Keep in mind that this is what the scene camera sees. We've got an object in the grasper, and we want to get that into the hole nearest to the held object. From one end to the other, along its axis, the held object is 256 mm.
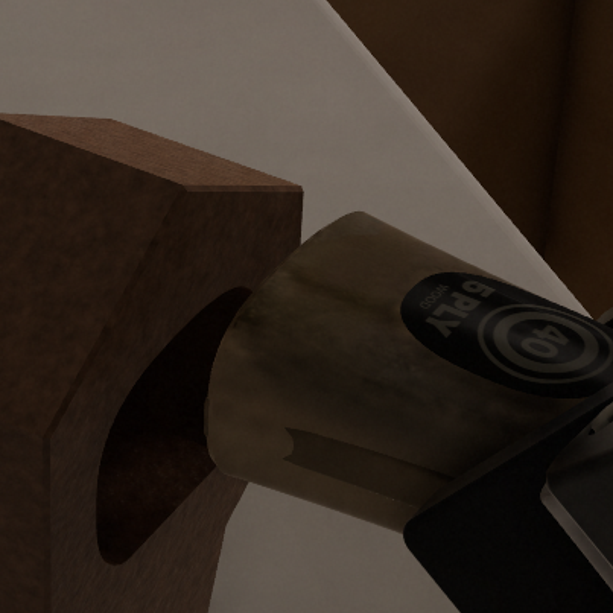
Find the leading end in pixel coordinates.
(283, 332)

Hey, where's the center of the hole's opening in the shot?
(180, 419)

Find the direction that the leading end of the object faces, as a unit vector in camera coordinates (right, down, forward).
[-0.81, -0.37, 0.44]

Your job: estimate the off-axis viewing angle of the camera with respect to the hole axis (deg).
67

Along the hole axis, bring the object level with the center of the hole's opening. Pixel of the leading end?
(217, 307)

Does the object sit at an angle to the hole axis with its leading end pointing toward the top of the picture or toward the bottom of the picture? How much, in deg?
2° up

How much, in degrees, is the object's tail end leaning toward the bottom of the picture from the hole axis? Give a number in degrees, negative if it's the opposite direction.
2

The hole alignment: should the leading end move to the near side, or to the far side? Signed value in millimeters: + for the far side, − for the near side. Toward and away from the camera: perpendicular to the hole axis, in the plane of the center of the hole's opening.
2

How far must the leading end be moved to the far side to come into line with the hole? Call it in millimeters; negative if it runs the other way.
2

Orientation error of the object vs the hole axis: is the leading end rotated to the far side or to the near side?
far side
